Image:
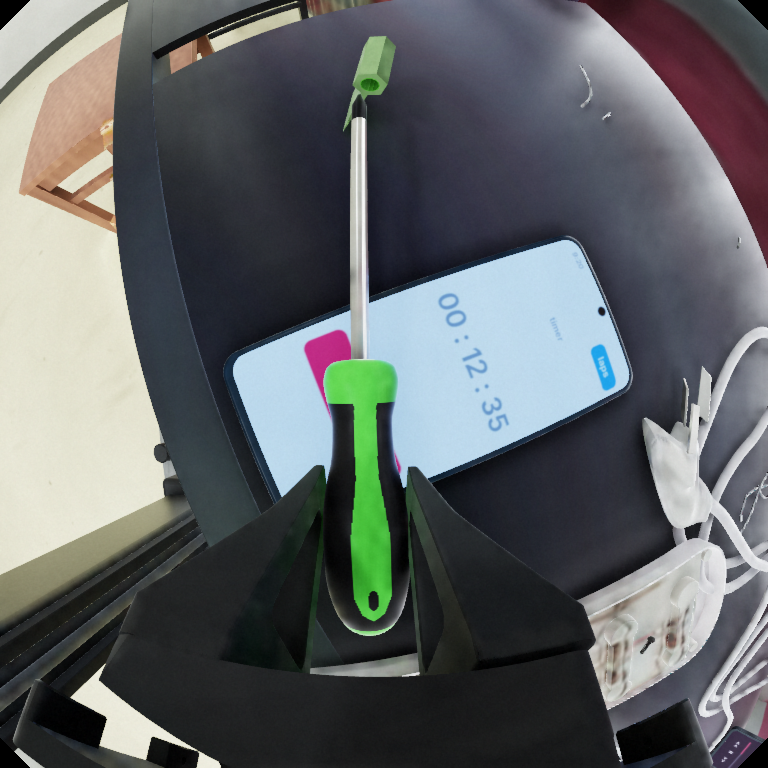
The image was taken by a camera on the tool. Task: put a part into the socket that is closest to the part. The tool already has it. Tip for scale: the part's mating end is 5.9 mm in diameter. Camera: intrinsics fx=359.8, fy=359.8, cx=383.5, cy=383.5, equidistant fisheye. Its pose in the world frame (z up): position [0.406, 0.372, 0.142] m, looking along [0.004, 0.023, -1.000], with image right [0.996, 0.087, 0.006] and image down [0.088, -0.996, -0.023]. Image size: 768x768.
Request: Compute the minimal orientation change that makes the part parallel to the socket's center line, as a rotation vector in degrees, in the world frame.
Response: [-1, 0, -8]
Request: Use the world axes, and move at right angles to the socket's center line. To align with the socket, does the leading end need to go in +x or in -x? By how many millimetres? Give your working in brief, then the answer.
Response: Move right ≈ 3.0 mm, along [0.98, -0.04, -0.20]
Move away from the camera ≈ -0.4 mm, along [-0.20, 0.01, -0.98]
x: 3.0 × 0.98 + -0.4 × -0.2 = 3.0 mm
=> +x, 3.0 mm
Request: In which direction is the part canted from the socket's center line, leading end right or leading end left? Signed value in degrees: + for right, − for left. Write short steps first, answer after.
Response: Leading end at (359, 95)
50 mm back along its center line: (358, 193)
If it were straight, that would be at (336, 192)
The difference has a component of 21.5 px right
At about 2.95 px/mm, that's 21.5 / 2.95 = 7.3 mm
Its back end leans asin(7.3 / 50) = 8° that way, so its leading end points left
=> -8
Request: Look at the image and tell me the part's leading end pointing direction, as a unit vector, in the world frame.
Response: [-0.11, 0.99, 0.01]
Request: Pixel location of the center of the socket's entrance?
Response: (369, 84)
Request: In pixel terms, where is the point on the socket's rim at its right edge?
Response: (378, 86)
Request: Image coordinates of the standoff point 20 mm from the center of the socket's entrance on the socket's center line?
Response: (362, 116)
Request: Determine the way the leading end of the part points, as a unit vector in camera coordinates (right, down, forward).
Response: [-0.02, -1.00, 0.01]
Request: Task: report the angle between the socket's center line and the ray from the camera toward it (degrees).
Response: 42°
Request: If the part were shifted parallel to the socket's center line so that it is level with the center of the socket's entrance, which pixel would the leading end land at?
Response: (362, 84)
